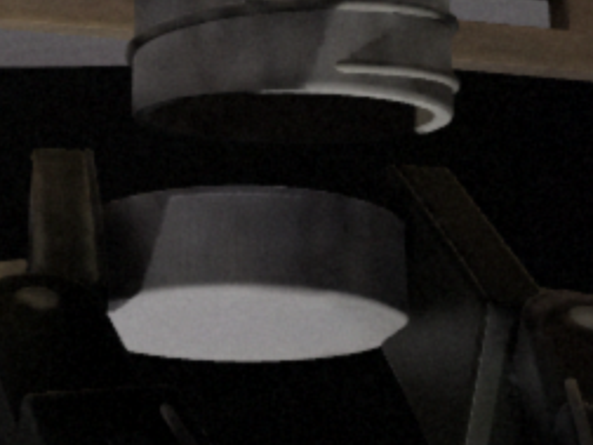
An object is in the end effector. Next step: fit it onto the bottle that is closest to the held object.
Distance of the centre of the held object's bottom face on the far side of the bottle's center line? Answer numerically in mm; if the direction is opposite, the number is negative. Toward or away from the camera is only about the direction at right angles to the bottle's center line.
15.1

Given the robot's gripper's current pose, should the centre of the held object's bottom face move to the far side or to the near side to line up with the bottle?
near side

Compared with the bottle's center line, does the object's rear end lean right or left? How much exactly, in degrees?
right, 2 degrees

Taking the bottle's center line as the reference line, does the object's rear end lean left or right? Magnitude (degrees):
right, 2 degrees

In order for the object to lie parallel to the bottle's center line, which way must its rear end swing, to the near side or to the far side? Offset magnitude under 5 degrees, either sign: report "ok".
far side

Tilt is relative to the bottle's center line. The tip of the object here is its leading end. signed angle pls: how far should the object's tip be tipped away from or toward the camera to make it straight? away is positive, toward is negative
-10°

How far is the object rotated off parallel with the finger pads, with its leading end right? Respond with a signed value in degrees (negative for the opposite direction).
0
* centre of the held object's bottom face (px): (234, 235)
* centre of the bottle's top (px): (288, 120)
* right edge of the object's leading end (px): (406, 234)
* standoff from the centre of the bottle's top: 11.6 mm
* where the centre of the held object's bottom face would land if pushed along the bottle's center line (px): (234, 141)
